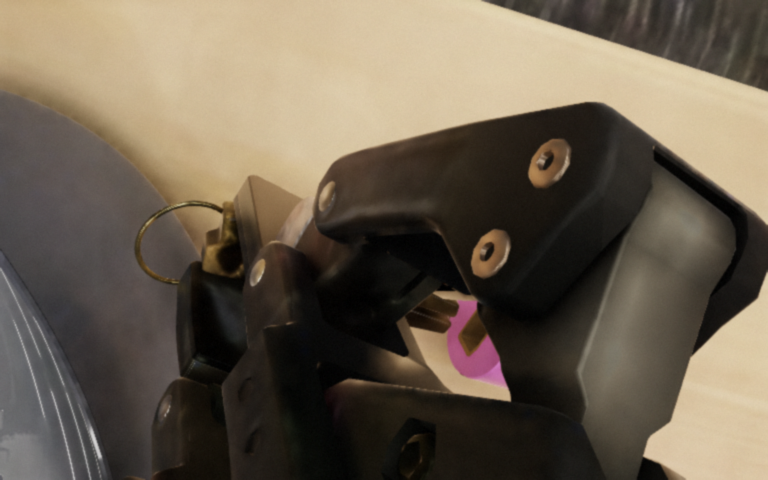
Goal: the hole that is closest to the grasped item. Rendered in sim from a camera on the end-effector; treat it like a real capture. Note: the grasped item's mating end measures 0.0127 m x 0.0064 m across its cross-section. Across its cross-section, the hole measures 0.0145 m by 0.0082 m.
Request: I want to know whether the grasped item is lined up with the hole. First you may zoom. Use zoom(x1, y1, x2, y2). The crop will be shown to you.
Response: zoom(420, 260, 560, 400)
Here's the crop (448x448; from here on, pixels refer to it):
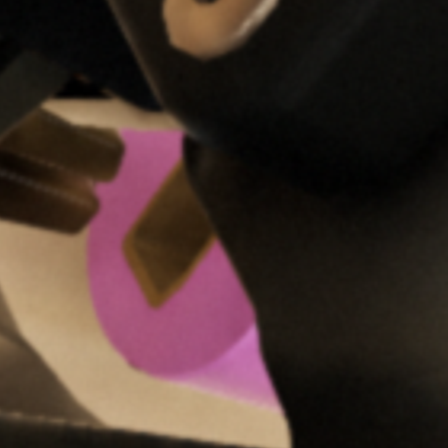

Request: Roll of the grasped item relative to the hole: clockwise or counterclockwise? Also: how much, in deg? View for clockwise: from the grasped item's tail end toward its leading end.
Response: Clockwise, 2°

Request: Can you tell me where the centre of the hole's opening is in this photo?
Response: (193, 204)

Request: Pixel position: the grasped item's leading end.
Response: (100, 176)

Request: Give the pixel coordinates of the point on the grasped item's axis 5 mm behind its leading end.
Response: (49, 160)

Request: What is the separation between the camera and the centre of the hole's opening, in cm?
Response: 19.8 cm

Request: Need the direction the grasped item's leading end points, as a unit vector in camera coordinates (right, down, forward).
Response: [0.83, 0.31, 0.46]

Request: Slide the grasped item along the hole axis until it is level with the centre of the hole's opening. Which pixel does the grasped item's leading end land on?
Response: (186, 204)

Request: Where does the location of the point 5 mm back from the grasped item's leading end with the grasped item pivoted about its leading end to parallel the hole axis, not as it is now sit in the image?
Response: (50, 160)
